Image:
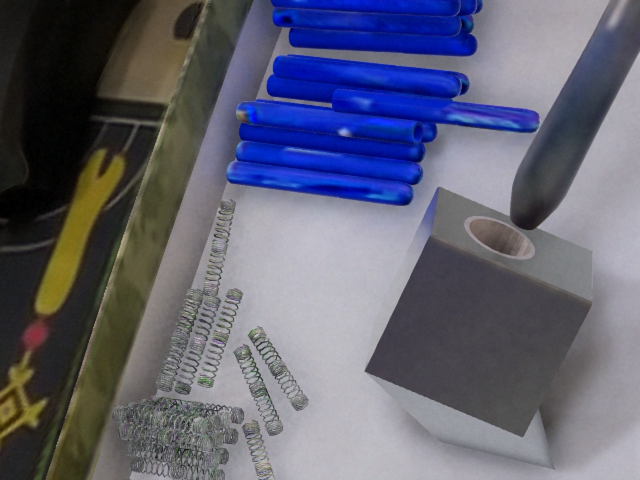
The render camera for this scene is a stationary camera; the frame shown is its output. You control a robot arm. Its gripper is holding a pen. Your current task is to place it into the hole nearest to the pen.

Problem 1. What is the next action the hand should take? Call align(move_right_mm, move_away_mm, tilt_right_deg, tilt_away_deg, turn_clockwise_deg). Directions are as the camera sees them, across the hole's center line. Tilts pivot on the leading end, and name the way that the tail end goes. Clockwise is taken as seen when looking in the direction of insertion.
align(-3.1, -4.3, 0, 2, 0)
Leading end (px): [521, 224]
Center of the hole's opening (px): [499, 237]
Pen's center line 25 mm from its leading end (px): [566, 136]
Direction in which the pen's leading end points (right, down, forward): [-0.38, 0.81, 0.45]
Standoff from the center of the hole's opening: 4 mm
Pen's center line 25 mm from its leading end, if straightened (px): [565, 134]
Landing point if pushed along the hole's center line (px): [515, 236]
